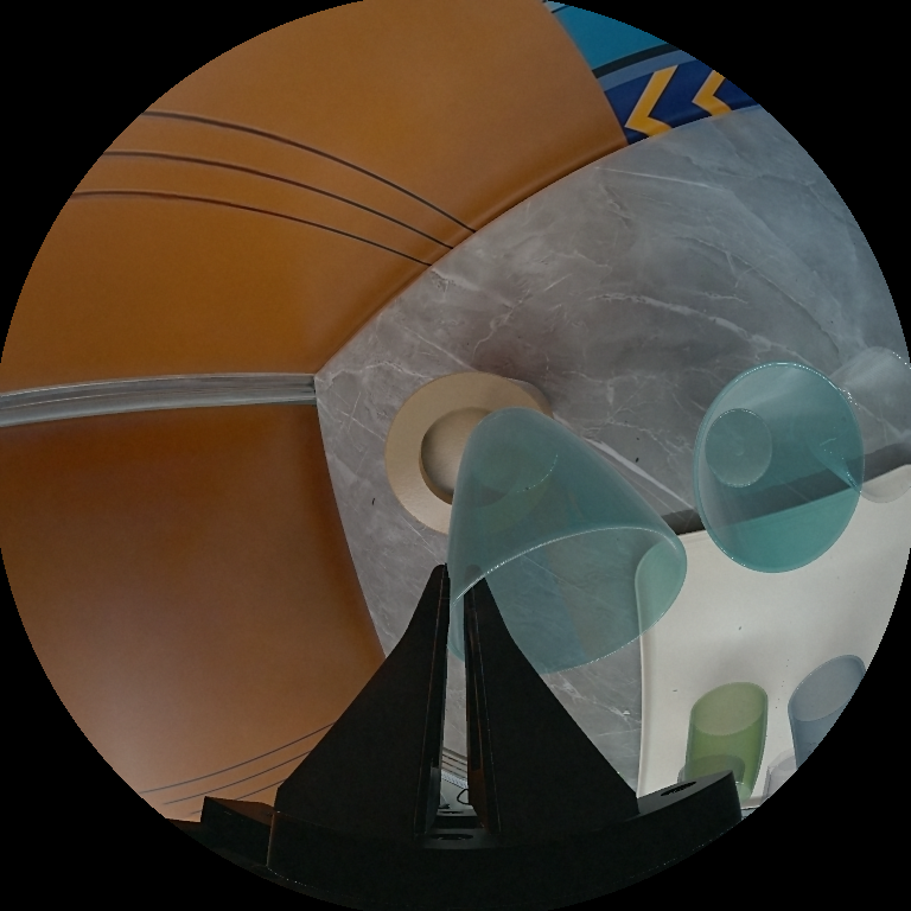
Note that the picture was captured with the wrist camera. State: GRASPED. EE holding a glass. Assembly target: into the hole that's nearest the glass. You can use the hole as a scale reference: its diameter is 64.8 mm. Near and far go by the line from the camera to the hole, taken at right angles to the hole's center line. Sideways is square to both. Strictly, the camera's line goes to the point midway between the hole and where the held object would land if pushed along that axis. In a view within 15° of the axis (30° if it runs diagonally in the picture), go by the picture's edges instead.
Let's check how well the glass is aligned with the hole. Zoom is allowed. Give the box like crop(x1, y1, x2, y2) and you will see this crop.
crop(300, 310, 700, 710)
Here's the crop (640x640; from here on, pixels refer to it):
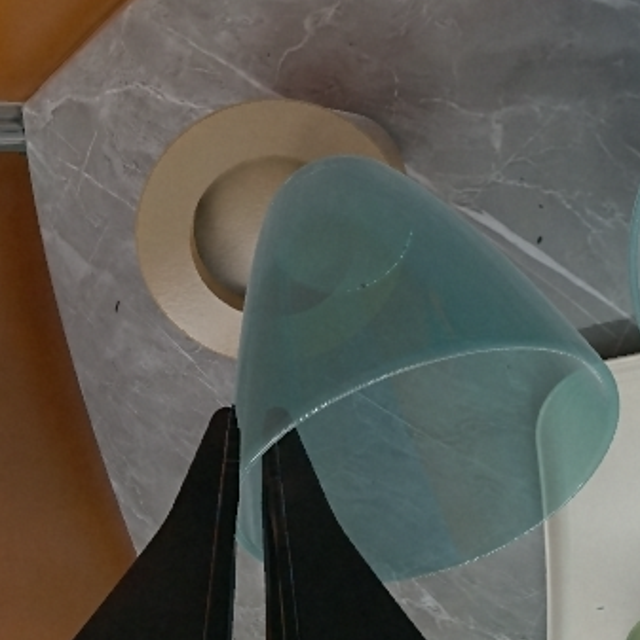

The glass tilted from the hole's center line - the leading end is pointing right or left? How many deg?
Right, 6 degrees

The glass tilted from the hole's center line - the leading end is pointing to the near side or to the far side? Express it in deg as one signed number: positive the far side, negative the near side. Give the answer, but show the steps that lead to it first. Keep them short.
Leading end at (341, 226)
50 mm back along its center line: (371, 306)
If it were straight, that would be at (375, 269)
The difference has a component of 32.9 px to the far side
At about 3.25 px/mm, that's 32.9 / 3.25 = 10.1 mm
Its tail end leans asin(10.1 / 50) = 12° that way, so its leading end points to the near side
Answer: -12

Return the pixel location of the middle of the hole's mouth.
(274, 239)

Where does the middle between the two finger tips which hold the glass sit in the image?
(246, 431)

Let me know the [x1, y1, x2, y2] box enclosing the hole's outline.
[189, 155, 357, 317]

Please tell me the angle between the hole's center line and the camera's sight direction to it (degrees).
15 degrees

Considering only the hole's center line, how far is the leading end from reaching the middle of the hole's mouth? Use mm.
Can't tell exactly at this size: probably 6 to 27 mm. A closer look would help.

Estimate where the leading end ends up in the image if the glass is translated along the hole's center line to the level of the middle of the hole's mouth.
(336, 220)

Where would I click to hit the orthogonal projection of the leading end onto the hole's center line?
(276, 247)
